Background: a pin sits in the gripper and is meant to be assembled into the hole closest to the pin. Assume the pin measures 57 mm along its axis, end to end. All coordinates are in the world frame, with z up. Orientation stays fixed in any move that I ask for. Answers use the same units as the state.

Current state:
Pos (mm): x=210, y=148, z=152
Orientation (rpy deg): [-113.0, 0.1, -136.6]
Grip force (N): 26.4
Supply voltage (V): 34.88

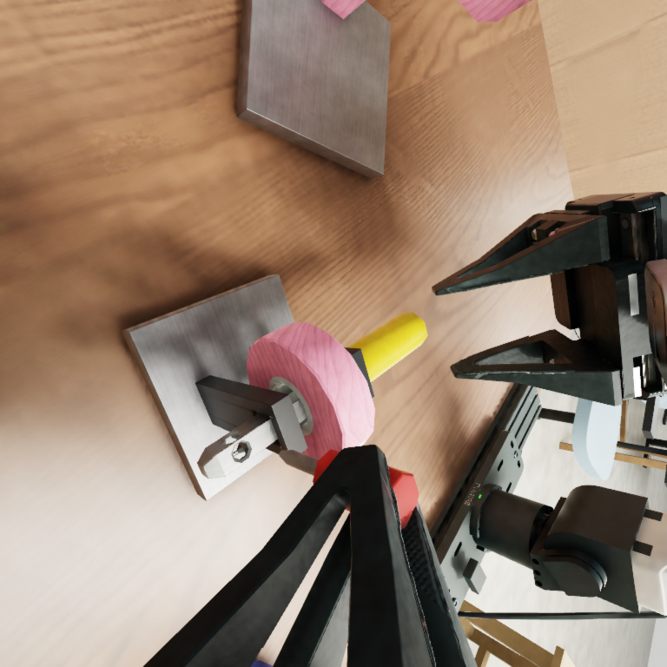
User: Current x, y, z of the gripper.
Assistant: x=210, y=148, z=152
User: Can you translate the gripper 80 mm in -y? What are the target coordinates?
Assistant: x=210, y=68, z=152
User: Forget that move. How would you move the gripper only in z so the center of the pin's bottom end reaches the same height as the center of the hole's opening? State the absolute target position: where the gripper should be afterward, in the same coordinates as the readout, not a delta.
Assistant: x=210, y=148, z=128
